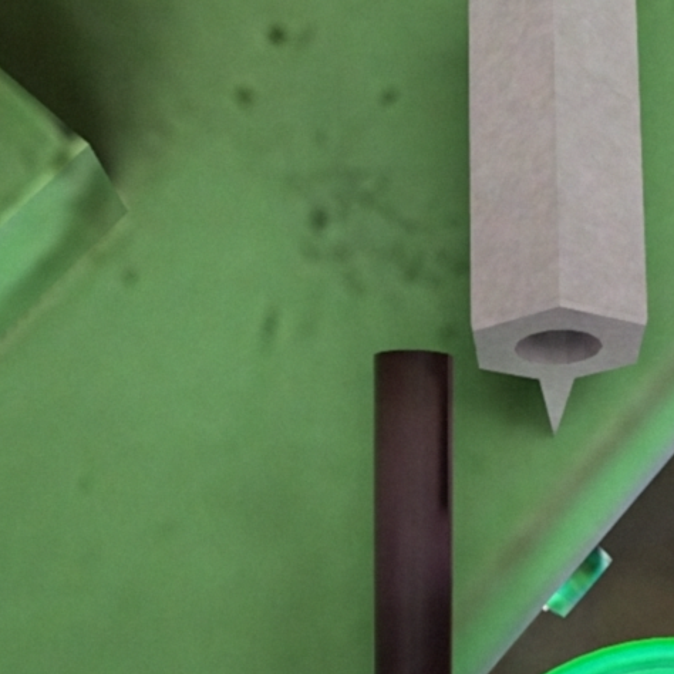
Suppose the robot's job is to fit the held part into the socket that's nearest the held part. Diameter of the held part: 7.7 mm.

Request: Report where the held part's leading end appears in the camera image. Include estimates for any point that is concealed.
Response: (413, 356)
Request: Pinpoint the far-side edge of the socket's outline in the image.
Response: (555, 364)
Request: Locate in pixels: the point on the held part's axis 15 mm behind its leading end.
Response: (412, 516)
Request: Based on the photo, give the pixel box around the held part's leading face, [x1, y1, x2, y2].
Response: [372, 348, 453, 363]
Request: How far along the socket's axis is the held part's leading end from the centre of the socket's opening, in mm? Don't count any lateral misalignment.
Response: 1.9 mm
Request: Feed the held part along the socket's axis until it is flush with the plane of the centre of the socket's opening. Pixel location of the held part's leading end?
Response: (413, 337)
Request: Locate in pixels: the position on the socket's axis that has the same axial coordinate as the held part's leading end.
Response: (558, 366)
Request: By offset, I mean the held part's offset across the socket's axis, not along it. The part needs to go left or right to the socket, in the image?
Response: Right
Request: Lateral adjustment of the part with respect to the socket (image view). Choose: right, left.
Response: Right
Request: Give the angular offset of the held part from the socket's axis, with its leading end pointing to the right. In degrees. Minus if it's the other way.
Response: 1
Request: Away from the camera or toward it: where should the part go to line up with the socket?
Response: Away from it
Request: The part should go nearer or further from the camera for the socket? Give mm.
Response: Further, 2.9 mm.
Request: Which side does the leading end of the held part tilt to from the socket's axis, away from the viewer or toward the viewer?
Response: Toward
